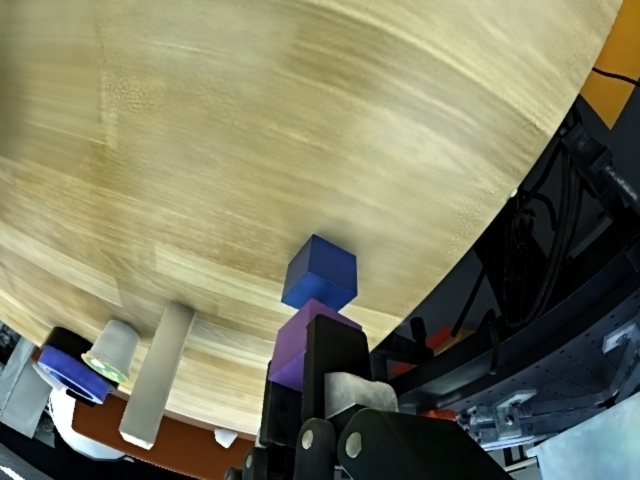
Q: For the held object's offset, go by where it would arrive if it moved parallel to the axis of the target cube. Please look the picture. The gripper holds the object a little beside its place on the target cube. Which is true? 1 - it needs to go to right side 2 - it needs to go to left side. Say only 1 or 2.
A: 2

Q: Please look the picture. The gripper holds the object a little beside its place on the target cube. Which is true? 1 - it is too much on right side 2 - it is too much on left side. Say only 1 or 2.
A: 1

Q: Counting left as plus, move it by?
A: 1.6 mm

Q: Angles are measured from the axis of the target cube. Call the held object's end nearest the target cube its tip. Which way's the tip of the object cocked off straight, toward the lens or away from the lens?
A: Away

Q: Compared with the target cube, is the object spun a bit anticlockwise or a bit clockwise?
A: clockwise

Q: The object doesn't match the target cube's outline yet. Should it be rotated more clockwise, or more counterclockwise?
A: It should be rotated more counterclockwise.

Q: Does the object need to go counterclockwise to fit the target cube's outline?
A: Yes
